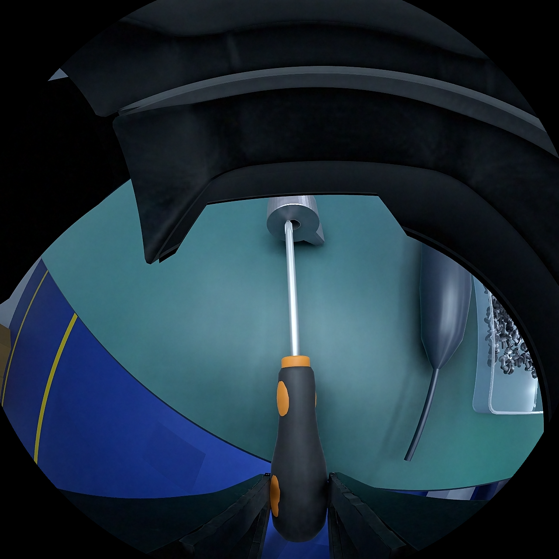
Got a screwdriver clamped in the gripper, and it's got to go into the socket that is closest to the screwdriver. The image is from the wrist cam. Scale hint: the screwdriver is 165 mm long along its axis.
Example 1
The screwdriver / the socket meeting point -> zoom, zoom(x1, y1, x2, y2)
zoom(260, 170, 360, 270)
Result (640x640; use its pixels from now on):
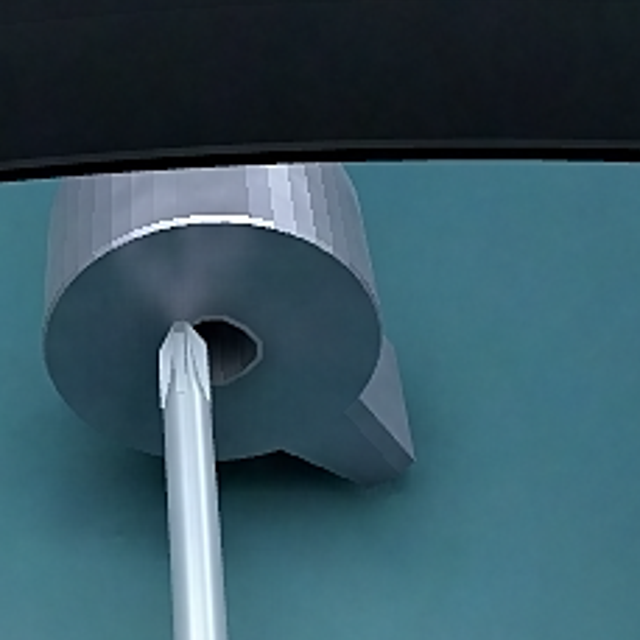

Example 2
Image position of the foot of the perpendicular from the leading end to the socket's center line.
(213, 354)

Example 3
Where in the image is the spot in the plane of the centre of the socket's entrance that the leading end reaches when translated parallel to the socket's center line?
(181, 322)

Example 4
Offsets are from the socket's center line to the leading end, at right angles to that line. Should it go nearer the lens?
No

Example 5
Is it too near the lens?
Yes

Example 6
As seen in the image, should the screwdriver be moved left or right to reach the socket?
Right

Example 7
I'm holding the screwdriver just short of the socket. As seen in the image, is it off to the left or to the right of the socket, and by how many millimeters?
To the left, 2.9 mm

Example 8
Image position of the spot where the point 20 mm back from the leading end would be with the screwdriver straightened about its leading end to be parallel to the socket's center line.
(188, 485)

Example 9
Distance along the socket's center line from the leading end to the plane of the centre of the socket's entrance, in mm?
0.5 mm

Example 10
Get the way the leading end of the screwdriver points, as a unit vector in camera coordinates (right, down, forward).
[-0.02, -0.85, 0.52]

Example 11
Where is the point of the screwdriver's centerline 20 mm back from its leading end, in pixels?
(191, 483)

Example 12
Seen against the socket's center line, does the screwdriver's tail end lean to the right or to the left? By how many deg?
0.8° right

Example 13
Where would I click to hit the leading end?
(181, 325)
